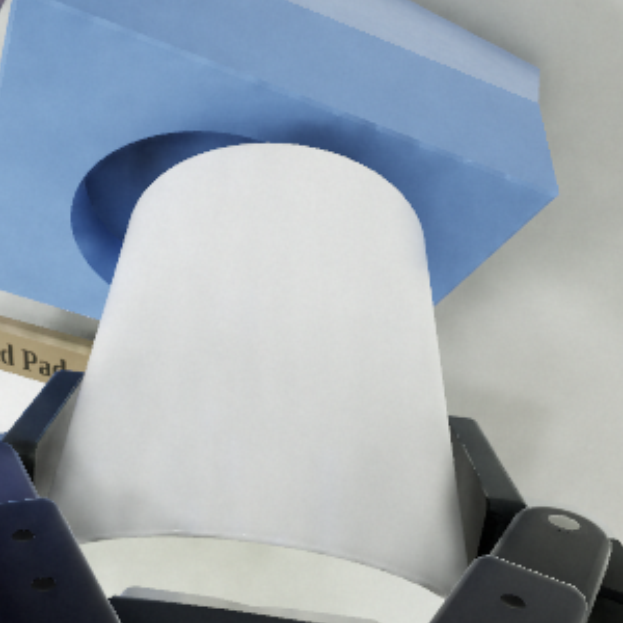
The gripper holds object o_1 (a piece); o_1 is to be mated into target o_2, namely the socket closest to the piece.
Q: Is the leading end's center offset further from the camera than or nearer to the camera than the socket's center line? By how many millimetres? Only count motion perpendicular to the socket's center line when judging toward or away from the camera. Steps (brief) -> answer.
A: Leading end at [272, 252], socket at [210, 241]
Gap along the axis ≈ 10.5 mm
Pushed straight in, it lands at [275, 218]
Its miss has a component of 29.0 px nearer to the camera
Scale that way ≈ 2.83 px/mm
Offset = 29.0 / 2.83 = 10.2 mm
So: Nearer, 10.2 mm
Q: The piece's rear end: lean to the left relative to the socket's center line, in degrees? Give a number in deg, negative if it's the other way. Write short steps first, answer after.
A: Leading end at [272, 252]
50 mm back along its center line: [255, 453]
If it were straight, that would be at [258, 454]
The difference has a component of 2.9 px to the left
At about 5.36 px/mm, that's 2.9 / 5.36 = 0.5 mm
Its rear end leans asin(0.5 / 50) = 1° that way, so its leading end points to the right
So: 1
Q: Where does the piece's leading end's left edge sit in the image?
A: [129, 236]
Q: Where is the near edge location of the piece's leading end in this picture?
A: [290, 140]
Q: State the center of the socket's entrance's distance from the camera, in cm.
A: 18.9 cm
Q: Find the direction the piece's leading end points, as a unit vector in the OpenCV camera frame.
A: [0.13, -0.80, 0.59]
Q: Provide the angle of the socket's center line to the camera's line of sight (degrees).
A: 49°
